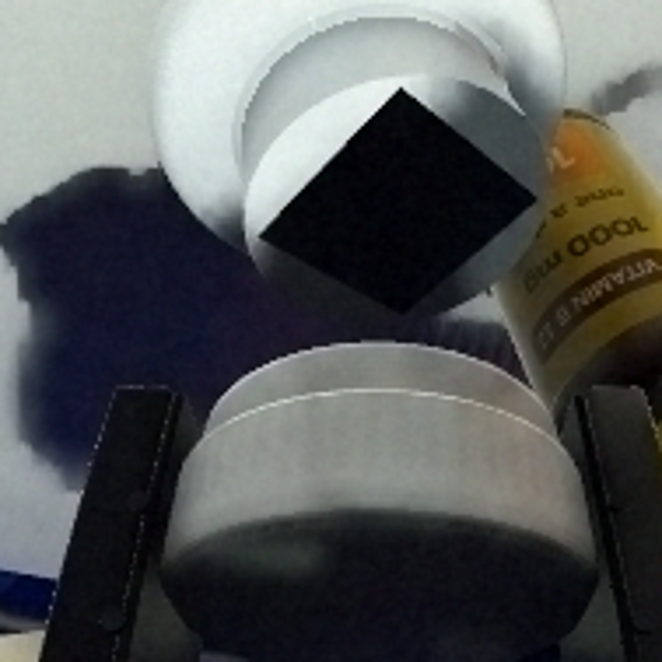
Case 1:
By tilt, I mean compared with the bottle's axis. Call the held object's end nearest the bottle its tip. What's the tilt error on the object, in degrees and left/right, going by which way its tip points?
11° right
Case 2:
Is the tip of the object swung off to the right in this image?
Yes.
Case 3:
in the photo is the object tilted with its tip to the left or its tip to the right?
right
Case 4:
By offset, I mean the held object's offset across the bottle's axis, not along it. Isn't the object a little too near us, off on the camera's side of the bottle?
No
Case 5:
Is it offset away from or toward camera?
Away
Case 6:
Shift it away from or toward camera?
Toward
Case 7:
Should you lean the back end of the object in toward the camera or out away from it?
away
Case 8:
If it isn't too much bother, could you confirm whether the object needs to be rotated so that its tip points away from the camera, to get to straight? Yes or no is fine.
No
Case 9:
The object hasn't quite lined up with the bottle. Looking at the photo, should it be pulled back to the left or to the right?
It should be pulled back to the right.
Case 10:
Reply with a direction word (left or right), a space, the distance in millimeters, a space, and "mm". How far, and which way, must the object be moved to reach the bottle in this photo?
right 8.5 mm
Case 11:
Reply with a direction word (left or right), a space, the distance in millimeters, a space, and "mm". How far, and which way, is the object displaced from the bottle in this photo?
left 8.5 mm
